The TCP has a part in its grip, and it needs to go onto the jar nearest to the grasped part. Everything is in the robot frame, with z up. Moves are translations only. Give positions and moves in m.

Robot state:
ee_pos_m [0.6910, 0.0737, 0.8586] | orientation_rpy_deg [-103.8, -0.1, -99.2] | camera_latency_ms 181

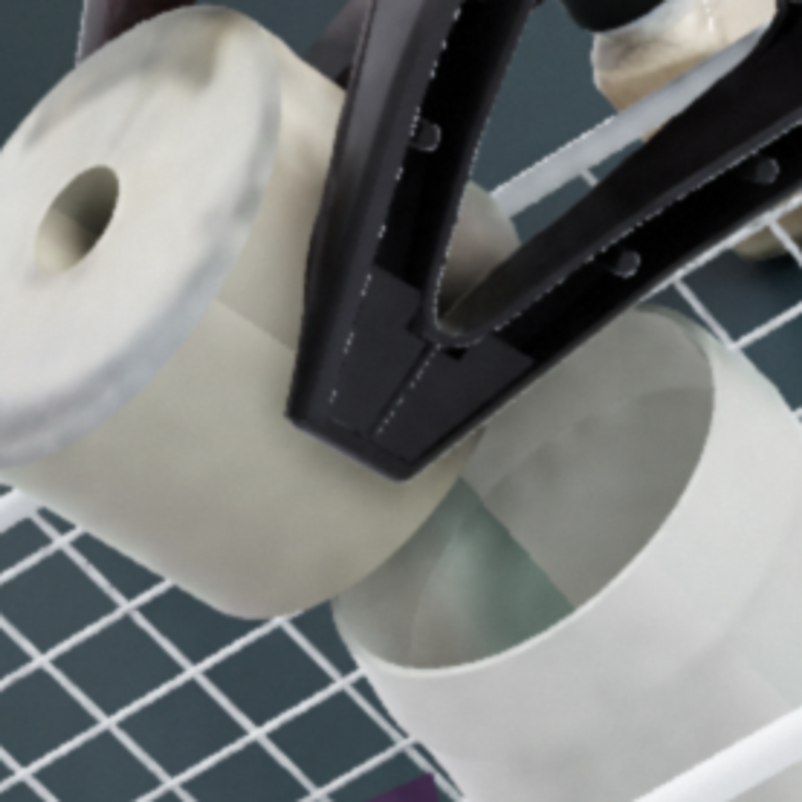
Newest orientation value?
[-103.8, -0.1, -99.2]
